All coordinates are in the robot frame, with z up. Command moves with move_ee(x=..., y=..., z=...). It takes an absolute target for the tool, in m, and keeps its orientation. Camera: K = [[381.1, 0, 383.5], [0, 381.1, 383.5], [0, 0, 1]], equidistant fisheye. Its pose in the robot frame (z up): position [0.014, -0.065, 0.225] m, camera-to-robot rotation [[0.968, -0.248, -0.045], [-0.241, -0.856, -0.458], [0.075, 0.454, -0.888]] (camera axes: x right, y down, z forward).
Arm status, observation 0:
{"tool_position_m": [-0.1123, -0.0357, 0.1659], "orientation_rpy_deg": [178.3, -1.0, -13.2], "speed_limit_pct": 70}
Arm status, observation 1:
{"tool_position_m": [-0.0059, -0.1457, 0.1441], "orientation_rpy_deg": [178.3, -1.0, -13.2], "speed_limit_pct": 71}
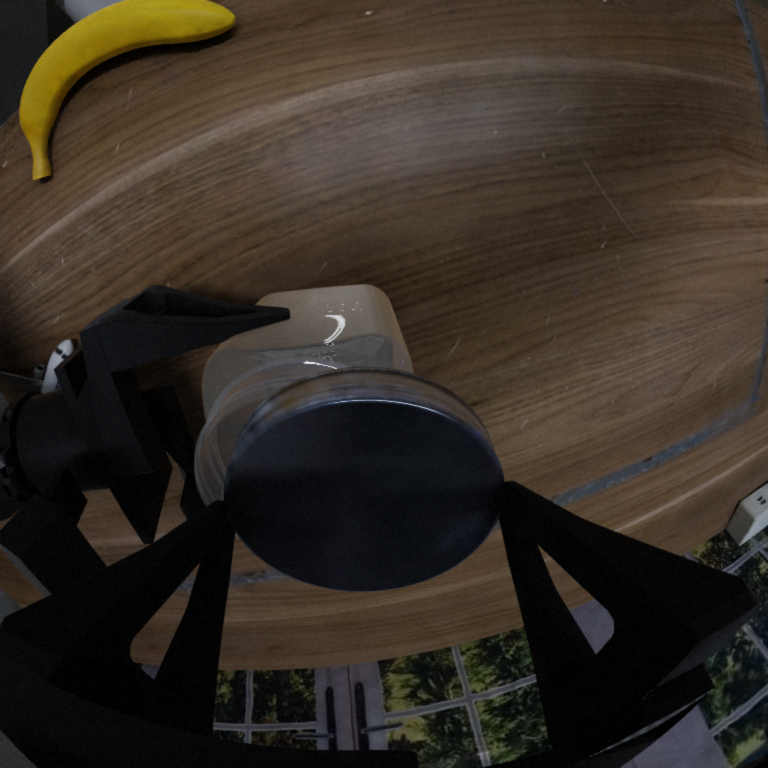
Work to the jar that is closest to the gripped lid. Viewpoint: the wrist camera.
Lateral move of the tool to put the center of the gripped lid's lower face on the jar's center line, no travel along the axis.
move_ee(x=-0.0266, y=-0.1454, z=0.1441)
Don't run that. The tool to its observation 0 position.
move_ee(x=-0.1123, y=-0.0357, z=0.1659)
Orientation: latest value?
[178.3, -1.0, -13.2]
